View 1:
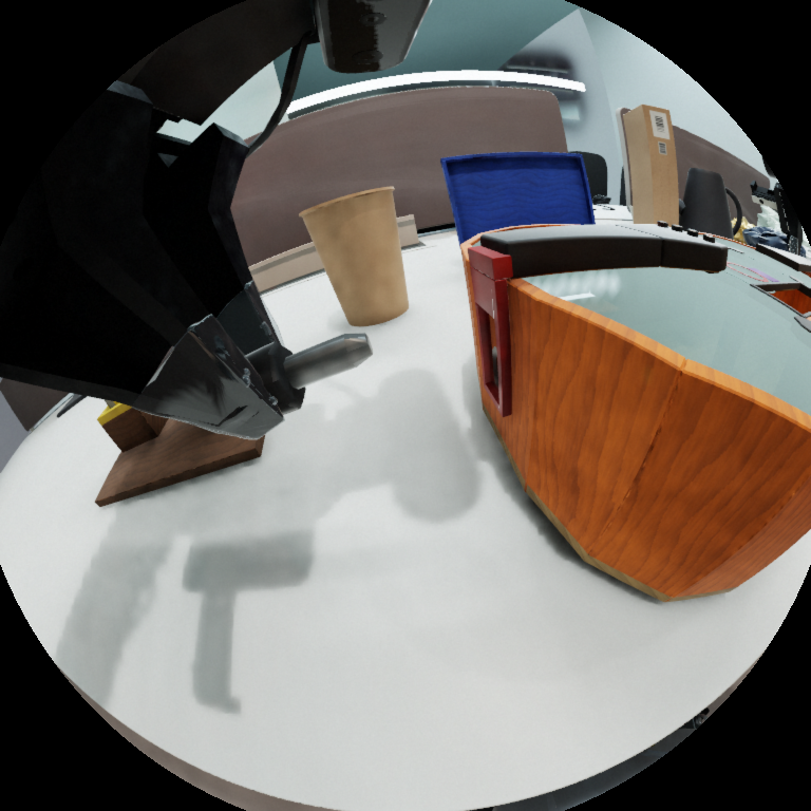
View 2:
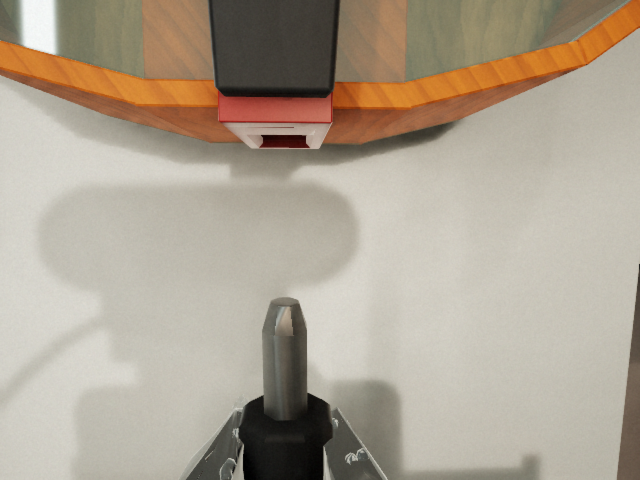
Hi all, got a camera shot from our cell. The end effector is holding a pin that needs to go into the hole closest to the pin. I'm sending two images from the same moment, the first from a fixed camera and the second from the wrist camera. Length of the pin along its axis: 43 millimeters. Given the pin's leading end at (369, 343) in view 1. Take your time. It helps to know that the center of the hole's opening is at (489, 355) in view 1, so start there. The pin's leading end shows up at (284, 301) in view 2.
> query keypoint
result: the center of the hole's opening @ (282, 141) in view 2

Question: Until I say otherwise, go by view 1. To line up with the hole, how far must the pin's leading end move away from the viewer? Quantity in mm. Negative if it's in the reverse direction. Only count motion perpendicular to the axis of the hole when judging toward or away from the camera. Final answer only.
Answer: +6
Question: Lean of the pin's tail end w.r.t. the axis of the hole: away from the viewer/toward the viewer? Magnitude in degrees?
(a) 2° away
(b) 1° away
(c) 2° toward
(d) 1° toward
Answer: a
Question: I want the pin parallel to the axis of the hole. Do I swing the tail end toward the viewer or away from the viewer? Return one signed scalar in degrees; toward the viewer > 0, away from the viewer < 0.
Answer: +2
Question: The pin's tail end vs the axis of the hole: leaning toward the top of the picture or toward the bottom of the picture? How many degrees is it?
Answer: Down, 4°
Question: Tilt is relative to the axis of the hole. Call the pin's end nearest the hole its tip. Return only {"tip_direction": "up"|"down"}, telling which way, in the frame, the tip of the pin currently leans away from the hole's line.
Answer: {"tip_direction": "up"}
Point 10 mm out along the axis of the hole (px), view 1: (454, 364)
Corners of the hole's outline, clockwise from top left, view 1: (478, 306), (493, 320), (498, 402), (486, 382)
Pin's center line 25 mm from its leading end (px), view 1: (278, 378)
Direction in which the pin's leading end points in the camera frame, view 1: [0.95, -0.32, -0.06]
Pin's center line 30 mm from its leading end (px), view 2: (286, 451)
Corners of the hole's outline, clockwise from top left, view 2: (249, 134), (309, 135), (307, 146), (261, 146)
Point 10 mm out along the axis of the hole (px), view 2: (282, 192)
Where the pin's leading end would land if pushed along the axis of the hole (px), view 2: (282, 135)
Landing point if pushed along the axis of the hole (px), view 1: (486, 313)
